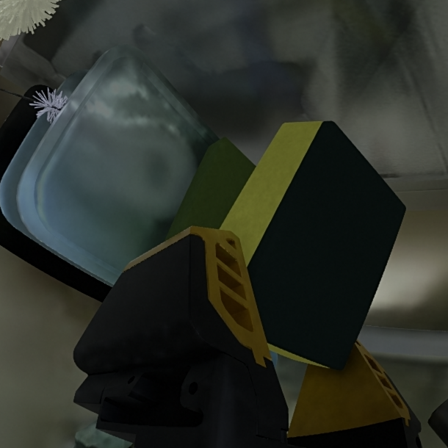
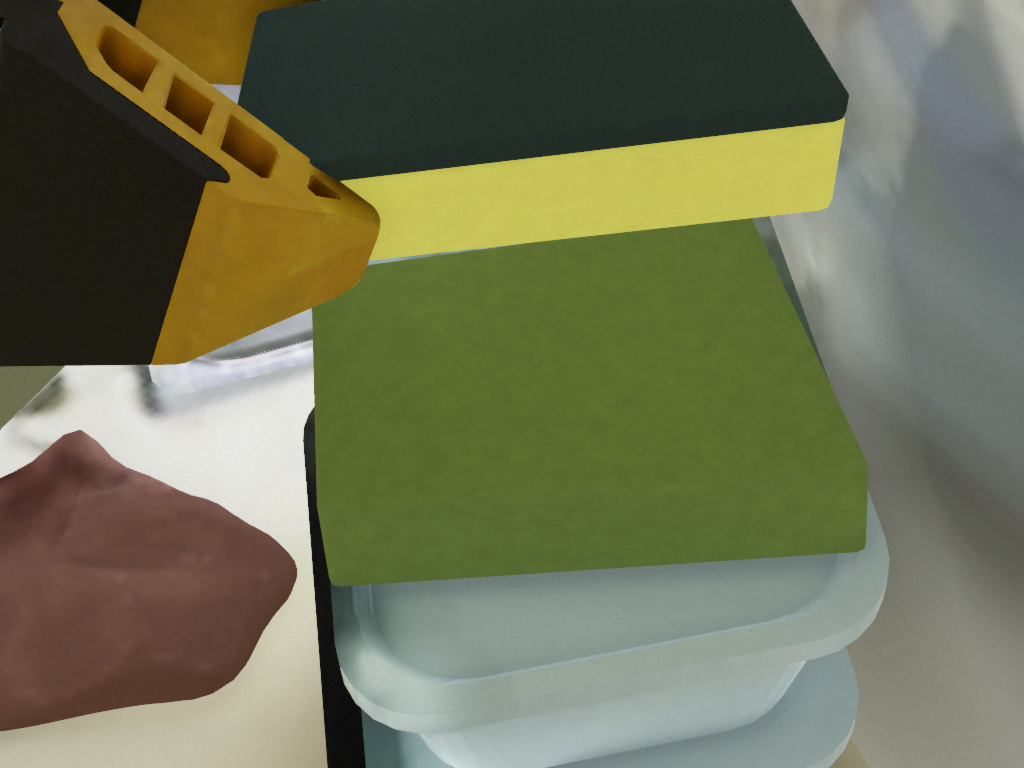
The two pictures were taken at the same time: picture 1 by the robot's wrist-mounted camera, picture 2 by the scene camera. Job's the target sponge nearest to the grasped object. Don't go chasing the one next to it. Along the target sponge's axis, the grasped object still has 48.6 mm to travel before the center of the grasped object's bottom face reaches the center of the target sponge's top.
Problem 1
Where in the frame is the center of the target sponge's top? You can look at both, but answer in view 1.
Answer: (235, 240)
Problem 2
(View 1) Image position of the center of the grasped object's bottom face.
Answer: (294, 245)
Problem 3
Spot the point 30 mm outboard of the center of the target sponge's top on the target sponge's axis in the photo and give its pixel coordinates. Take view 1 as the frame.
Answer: (276, 243)
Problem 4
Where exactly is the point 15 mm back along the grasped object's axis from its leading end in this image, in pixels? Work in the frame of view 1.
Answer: (316, 246)
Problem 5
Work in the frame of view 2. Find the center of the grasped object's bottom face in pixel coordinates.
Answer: (524, 153)
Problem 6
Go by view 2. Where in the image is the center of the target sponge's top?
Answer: (564, 362)
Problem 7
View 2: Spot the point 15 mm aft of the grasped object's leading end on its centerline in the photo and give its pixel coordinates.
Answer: (510, 81)
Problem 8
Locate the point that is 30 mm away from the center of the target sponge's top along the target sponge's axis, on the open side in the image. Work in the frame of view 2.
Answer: (559, 257)
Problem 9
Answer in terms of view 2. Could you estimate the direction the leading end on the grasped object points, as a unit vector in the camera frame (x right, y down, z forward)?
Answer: [0.17, 0.81, 0.57]
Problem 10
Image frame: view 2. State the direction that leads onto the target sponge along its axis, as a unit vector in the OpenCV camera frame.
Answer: [0.05, 0.68, 0.74]
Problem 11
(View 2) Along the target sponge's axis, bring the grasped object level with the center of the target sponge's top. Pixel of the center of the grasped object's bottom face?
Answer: (535, 332)
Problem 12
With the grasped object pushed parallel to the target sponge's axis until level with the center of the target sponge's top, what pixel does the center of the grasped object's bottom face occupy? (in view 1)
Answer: (222, 239)
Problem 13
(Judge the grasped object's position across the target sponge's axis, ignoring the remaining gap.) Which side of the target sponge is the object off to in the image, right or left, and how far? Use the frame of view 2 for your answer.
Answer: Left, 5.7 mm
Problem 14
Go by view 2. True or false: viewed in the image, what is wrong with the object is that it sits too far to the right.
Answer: False
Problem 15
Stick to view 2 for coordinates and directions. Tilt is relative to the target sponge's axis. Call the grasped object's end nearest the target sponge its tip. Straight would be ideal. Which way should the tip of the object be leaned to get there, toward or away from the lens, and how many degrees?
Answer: Away from the lens, 12°
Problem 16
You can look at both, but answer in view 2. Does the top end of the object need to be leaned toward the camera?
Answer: Yes
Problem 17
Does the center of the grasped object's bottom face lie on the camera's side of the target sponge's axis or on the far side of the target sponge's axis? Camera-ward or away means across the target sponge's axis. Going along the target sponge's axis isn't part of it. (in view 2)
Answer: Far side
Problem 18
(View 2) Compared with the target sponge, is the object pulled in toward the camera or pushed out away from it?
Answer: Pushed out
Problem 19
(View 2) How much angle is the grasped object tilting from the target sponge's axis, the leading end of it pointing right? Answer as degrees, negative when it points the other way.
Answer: 7
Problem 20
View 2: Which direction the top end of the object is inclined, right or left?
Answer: It is inclined to the left.
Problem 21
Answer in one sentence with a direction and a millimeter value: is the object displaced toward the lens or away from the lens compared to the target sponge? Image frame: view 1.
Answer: It is displaced 11.0 mm toward the lens.
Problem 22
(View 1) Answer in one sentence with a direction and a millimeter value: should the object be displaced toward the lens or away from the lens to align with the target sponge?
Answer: It should be displaced 11.0 mm away from the lens.
